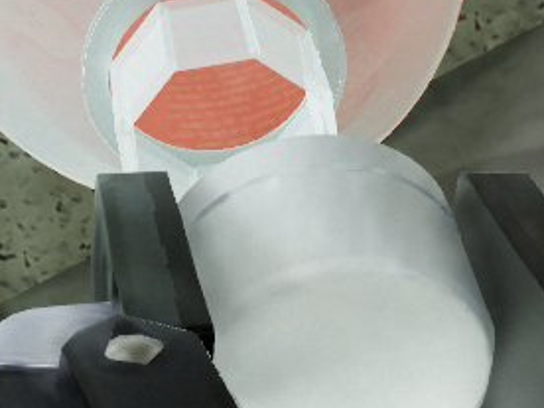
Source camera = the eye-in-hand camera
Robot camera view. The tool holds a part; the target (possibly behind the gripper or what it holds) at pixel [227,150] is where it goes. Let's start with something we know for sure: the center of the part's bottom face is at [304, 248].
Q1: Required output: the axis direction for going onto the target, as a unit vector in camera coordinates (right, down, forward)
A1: [0.06, -0.42, 0.91]
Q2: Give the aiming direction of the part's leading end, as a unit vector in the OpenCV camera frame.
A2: [0.01, -0.56, 0.83]
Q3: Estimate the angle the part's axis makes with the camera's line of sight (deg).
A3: 42
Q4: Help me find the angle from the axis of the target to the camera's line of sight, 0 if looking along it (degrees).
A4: 28
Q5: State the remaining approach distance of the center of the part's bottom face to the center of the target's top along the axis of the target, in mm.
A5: 10 mm
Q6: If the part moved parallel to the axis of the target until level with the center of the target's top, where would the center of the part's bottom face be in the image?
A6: [292, 201]
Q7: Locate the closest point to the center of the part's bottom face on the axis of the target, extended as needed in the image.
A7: [237, 195]
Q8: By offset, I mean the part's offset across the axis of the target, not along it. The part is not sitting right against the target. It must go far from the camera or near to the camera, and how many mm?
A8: Near to the camera, by 8 mm.
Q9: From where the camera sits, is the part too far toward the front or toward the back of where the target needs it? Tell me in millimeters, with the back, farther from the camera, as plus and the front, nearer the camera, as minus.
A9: +8 mm
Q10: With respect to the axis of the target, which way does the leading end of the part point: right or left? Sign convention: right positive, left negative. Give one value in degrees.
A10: 0
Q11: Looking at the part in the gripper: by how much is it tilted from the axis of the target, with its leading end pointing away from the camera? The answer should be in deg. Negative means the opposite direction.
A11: -10
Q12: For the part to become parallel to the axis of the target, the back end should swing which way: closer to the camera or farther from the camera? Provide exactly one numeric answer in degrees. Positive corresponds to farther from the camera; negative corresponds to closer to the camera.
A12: -10
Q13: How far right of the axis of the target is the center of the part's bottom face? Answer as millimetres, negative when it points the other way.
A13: +6
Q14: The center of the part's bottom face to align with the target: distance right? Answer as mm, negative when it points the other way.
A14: -6
